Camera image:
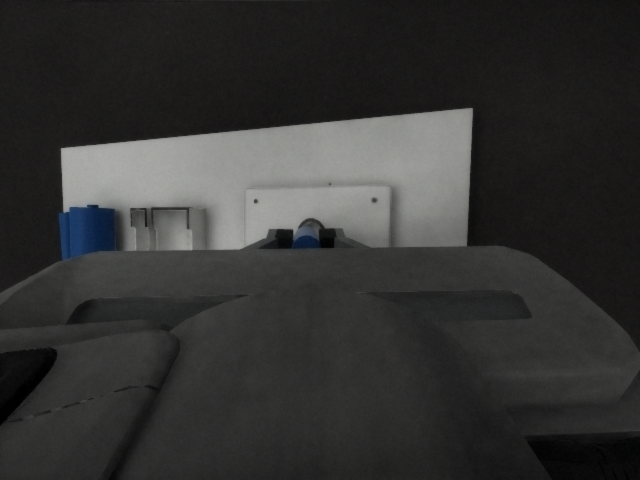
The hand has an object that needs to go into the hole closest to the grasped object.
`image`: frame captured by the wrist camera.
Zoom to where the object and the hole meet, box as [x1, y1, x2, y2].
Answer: [240, 180, 340, 280]
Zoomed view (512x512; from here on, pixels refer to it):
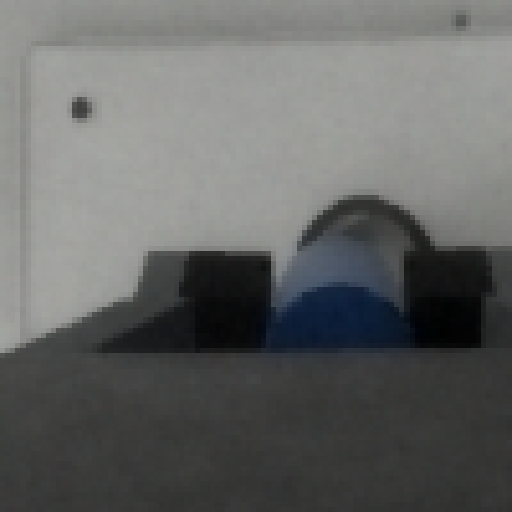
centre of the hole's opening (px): (364, 274)
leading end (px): (338, 295)
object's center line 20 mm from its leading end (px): (338, 319)
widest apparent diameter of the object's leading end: 119 px
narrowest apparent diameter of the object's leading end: 117 px
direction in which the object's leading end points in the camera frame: [-0.05, -0.15, 0.99]
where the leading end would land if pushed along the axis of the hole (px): (363, 291)

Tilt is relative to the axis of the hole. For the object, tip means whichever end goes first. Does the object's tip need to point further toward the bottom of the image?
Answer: Yes

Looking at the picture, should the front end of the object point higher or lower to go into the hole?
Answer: lower

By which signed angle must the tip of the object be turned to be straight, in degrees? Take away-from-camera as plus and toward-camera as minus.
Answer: -21°

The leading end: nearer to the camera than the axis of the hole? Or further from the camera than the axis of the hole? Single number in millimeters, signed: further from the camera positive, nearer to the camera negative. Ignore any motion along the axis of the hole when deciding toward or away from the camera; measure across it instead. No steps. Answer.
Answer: 0
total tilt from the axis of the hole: 22°
